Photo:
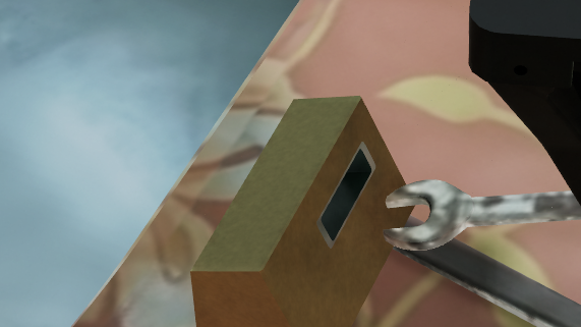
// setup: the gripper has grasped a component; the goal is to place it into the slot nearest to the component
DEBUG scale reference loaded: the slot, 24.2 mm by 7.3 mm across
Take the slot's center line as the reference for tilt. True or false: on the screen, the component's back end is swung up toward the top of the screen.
True

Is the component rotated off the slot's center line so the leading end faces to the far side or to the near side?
near side

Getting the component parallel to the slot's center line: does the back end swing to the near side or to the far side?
near side

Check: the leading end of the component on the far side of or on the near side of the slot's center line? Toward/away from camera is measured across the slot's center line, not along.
far side

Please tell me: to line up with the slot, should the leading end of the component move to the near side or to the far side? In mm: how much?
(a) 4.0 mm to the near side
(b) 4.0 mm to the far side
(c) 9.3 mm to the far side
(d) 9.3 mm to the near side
d

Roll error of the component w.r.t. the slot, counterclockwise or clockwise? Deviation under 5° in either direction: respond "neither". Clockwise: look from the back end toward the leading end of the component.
counterclockwise

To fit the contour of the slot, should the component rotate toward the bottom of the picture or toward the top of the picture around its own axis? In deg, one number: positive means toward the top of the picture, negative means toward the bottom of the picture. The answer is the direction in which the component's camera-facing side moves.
7

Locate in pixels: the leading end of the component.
x=384, y=217

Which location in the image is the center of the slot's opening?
x=346, y=194

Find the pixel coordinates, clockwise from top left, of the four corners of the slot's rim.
x=360, y=147, x=372, y=170, x=332, y=242, x=320, y=219

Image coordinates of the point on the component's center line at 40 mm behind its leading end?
x=554, y=207

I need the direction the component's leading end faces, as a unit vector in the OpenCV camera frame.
[-0.94, 0.07, 0.33]

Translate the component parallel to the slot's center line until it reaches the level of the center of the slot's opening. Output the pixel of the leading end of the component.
x=368, y=217
